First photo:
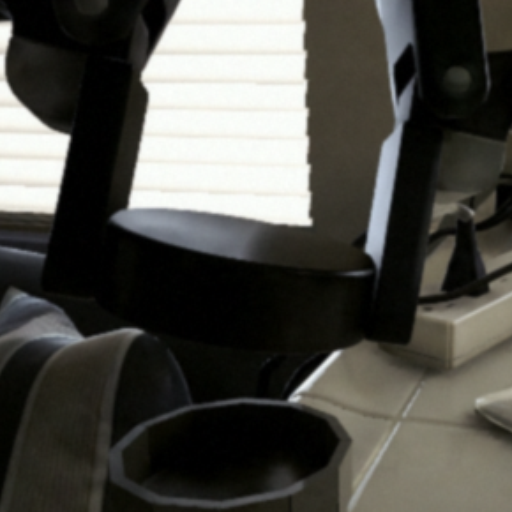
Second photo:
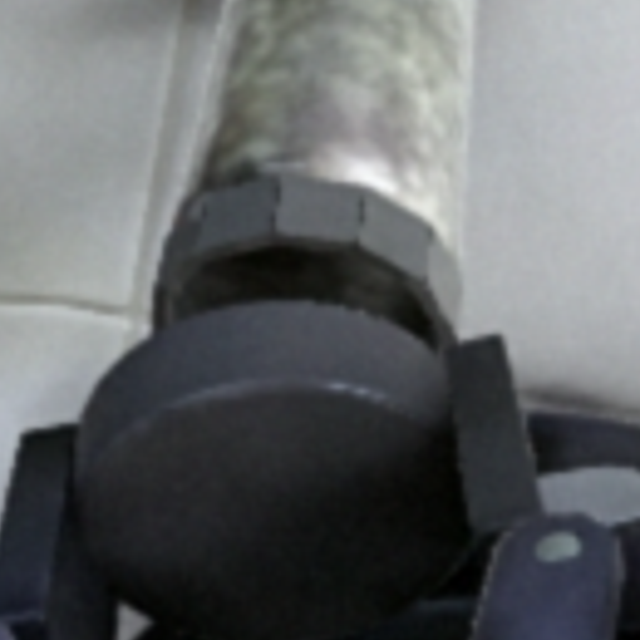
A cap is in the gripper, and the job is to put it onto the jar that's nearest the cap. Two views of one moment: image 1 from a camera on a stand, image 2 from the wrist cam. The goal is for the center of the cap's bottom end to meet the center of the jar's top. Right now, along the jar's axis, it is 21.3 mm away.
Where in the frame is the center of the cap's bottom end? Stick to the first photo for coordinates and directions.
(235, 311)
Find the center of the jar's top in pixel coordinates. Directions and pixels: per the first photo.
(232, 444)
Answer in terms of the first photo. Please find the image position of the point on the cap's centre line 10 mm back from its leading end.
(245, 254)
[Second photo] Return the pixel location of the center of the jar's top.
(300, 344)
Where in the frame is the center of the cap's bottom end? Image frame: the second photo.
(273, 444)
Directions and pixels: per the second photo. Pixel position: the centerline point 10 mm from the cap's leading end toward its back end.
(278, 508)
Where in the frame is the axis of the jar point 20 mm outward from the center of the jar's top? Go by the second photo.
(281, 470)
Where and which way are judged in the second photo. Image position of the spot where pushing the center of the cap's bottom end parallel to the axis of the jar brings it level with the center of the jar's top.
(294, 308)
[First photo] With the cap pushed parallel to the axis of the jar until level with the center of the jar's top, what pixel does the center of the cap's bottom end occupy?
(239, 426)
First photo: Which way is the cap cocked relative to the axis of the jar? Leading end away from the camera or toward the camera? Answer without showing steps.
Toward
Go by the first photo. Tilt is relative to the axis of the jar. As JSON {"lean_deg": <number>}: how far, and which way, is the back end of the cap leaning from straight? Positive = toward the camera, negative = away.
{"lean_deg": -3}
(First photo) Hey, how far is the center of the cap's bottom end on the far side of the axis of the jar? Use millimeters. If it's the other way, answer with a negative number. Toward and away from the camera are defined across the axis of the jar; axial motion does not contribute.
6.7
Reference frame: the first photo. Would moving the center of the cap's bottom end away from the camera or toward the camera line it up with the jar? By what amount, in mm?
Toward, 6.7 mm
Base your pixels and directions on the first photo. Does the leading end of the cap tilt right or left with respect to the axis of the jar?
Left
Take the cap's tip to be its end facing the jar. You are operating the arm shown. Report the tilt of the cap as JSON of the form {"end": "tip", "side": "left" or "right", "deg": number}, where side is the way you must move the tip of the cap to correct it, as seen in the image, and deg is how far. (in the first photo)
{"end": "tip", "side": "right", "deg": 12}
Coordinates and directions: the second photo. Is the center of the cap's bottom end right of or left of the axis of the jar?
Left
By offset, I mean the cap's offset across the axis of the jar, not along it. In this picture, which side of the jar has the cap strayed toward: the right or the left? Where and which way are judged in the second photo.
It has strayed toward the left.
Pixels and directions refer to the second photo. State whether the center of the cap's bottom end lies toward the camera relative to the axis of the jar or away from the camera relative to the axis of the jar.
Toward
